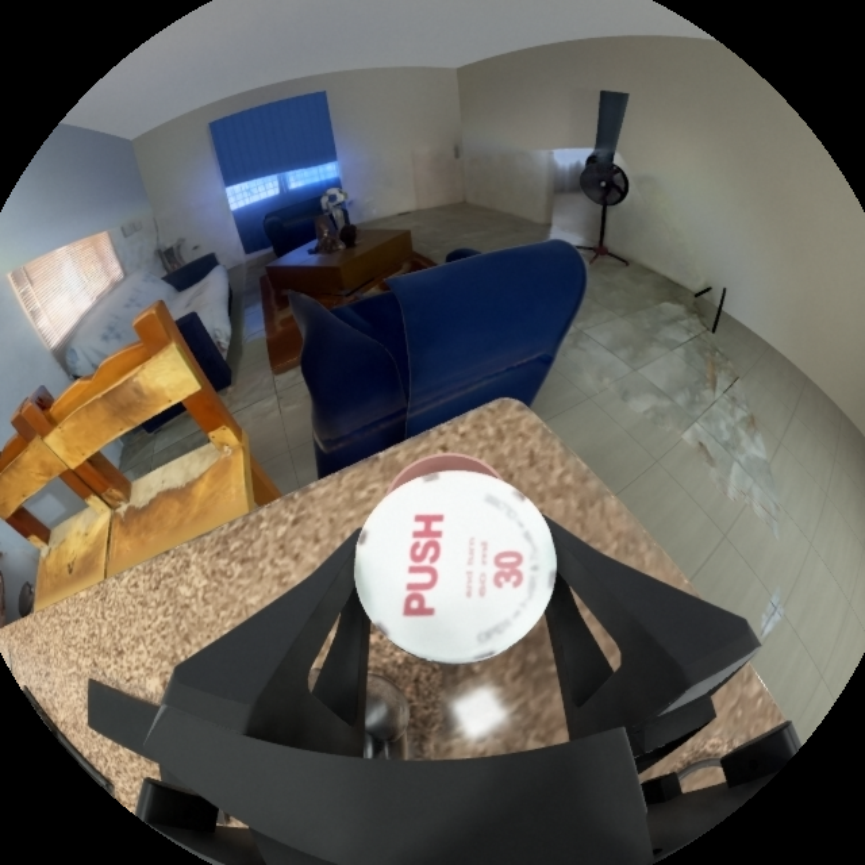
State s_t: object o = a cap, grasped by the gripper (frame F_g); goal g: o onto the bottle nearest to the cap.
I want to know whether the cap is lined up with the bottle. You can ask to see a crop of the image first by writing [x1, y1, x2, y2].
[150, 345, 670, 865]
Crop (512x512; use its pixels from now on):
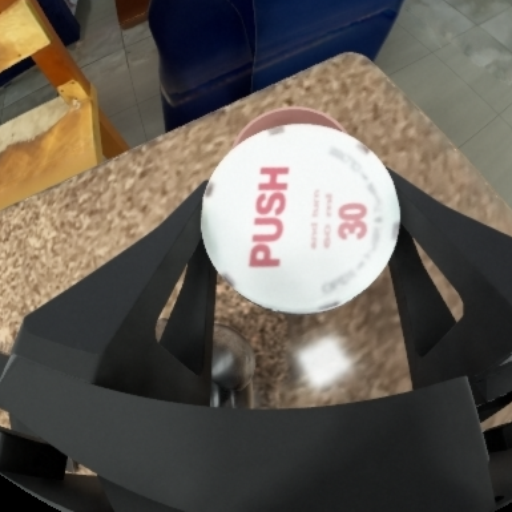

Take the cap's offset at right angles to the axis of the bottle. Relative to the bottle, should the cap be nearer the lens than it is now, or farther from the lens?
Farther

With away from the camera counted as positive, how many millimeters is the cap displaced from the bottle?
-30.8 mm

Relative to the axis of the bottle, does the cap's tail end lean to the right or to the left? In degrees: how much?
0 degrees

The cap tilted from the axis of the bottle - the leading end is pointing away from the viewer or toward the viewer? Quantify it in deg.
4 degrees away

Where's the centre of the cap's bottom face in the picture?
[300, 222]

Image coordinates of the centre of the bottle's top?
[292, 156]

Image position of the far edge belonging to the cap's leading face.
[292, 140]

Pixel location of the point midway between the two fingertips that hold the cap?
[297, 188]

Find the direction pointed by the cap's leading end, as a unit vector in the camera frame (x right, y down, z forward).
[0.07, 0.60, 0.80]

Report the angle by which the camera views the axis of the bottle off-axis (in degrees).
29

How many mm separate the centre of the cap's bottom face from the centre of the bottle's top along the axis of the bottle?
12.2 mm

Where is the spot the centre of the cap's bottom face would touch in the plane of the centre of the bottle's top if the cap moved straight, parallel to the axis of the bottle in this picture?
[301, 232]

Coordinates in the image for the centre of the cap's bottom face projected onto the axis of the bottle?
[290, 140]

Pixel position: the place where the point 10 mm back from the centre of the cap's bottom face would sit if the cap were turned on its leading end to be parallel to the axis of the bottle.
[299, 211]
